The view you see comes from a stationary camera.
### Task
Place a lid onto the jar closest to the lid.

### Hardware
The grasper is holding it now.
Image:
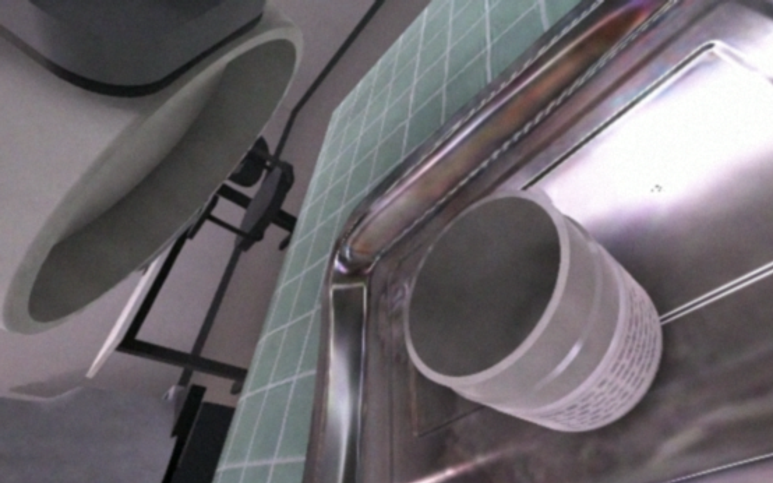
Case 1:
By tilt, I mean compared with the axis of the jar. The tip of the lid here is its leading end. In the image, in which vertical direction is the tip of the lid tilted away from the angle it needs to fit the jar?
Down

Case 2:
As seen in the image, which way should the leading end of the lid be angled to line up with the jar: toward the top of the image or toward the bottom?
top

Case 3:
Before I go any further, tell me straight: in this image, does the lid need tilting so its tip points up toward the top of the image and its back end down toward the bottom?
Yes

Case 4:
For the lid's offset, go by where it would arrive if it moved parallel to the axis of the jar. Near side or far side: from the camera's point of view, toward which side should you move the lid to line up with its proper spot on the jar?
Near side

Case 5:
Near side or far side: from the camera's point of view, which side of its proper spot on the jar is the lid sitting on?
Far side

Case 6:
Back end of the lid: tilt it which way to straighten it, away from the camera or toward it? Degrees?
Toward the camera, 12°

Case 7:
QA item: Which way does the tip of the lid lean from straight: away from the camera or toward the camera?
The tip leans 12° toward the camera.

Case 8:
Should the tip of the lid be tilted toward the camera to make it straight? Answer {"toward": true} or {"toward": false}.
{"toward": false}

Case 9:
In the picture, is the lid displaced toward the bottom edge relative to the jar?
Yes

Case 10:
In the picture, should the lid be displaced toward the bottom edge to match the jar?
No

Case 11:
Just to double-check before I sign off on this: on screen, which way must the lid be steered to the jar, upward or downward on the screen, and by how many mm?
Upward, 10 mm
